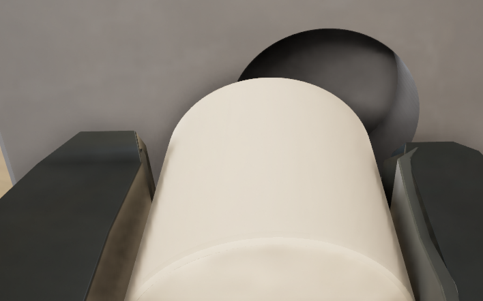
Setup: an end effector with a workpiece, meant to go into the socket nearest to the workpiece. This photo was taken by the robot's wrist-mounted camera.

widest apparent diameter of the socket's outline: 192 px
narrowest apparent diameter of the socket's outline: 166 px
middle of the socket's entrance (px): (325, 118)
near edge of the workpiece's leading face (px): (254, 74)
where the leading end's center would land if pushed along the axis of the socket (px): (269, 128)
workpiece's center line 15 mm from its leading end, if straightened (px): (273, 228)
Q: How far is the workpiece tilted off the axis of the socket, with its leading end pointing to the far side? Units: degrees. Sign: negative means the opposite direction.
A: -5
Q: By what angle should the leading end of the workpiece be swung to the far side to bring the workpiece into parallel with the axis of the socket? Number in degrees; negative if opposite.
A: 5
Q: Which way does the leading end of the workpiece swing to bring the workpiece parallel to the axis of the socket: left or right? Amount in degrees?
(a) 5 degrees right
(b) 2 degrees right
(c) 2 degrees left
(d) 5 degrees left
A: c
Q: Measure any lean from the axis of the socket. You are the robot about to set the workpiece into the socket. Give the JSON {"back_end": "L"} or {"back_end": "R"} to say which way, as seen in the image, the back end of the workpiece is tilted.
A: {"back_end": "L"}
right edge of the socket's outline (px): (419, 105)
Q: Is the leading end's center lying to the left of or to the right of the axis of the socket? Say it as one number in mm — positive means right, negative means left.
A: -9.6
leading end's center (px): (270, 163)
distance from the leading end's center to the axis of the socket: 9.6 mm
